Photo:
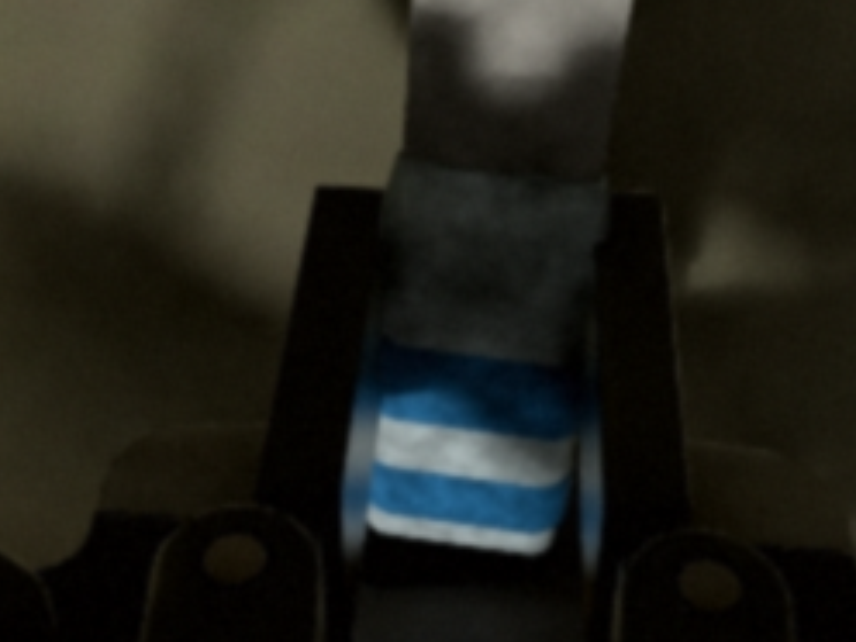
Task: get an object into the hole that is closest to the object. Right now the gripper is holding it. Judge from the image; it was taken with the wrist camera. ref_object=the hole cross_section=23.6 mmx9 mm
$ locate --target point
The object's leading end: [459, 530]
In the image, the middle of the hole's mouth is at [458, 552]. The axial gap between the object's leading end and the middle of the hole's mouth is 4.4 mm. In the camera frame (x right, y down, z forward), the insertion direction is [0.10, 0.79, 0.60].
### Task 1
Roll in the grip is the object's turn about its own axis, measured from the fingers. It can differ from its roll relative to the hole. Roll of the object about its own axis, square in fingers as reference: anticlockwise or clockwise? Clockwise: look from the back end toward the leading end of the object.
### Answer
Clockwise

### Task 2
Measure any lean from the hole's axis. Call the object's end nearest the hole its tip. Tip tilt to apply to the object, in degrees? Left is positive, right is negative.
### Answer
-10°

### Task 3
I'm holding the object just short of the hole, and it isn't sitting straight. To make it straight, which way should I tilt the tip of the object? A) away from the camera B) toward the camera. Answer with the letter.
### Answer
B

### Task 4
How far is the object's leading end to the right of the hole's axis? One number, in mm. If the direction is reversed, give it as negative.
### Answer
0.4

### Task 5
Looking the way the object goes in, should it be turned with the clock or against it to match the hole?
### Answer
Against it

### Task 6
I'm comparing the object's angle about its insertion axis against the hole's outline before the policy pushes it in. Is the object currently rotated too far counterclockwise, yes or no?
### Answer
No.

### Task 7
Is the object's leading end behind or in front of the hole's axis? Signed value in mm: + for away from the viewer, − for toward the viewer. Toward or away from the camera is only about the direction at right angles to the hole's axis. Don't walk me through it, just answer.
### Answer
-0.5
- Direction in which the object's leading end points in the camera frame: [-0.07, 0.78, 0.62]
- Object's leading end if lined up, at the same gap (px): [454, 527]
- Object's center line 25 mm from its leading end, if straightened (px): [434, 375]
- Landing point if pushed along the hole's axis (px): [462, 555]
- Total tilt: 10°
